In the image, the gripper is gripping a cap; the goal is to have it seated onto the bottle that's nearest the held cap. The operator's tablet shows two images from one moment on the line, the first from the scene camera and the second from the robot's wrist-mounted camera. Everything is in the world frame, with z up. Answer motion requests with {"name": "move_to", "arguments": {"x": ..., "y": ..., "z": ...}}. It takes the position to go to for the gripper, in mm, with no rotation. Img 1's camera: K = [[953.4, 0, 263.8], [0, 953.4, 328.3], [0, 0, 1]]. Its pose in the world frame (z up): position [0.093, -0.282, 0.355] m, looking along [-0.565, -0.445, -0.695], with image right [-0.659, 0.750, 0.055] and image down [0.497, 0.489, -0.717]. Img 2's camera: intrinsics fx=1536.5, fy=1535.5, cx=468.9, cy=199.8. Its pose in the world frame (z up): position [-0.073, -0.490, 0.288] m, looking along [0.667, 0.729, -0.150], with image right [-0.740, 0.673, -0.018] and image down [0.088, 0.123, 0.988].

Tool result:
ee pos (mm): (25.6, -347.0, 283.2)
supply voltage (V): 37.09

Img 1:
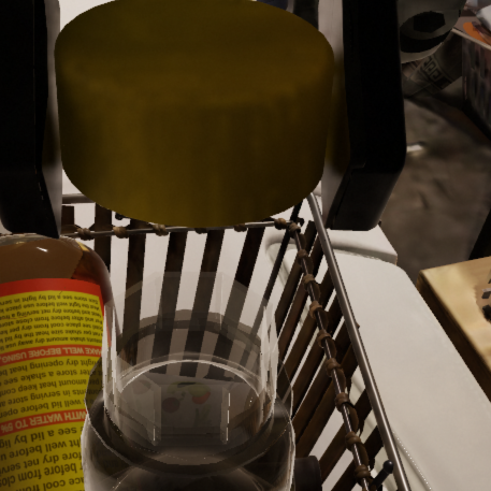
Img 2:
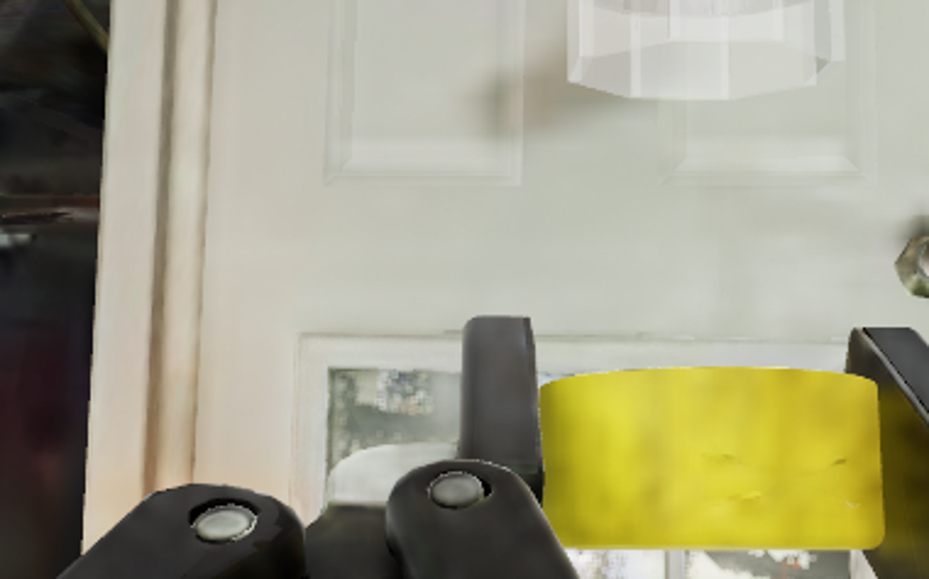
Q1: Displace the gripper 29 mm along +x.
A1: {"name": "move_to", "arguments": {"x": 54.6, "y": -347.0, "z": 283.2}}
